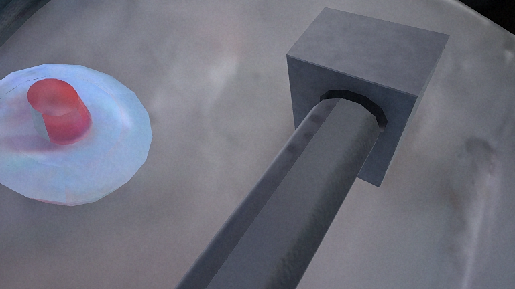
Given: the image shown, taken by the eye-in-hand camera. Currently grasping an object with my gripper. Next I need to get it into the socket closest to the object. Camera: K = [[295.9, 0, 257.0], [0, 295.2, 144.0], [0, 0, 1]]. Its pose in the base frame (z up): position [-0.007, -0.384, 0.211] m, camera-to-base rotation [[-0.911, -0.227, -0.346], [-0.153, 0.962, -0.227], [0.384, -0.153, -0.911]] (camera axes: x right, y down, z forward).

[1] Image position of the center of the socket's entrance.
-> x=351, y=113

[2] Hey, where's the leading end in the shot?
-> x=343, y=124

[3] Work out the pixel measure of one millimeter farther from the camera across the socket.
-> 1.1

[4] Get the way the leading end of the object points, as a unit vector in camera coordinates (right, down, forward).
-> [0.54, -0.65, 0.53]

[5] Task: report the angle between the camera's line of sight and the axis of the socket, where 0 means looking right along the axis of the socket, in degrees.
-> 54 degrees

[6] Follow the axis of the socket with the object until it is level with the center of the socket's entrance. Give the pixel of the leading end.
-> x=352, y=109

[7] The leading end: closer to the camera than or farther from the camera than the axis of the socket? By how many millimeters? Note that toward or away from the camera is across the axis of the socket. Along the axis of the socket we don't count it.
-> closer, 4 mm

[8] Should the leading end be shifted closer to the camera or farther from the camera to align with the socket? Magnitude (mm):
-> farther, 4 mm

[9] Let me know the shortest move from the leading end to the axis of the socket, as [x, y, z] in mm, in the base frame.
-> [-1.6, 0.8, -3.3]

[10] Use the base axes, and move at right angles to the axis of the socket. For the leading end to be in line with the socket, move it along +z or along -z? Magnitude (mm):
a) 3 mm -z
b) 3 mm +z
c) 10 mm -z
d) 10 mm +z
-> a

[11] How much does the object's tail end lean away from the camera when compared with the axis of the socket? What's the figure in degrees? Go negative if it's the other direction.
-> -11

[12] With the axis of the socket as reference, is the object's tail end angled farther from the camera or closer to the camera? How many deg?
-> closer, 11 degrees

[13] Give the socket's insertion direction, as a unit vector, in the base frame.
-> [-0.46, -0.89, 0.00]

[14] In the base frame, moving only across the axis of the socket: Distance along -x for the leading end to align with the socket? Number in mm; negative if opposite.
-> 2
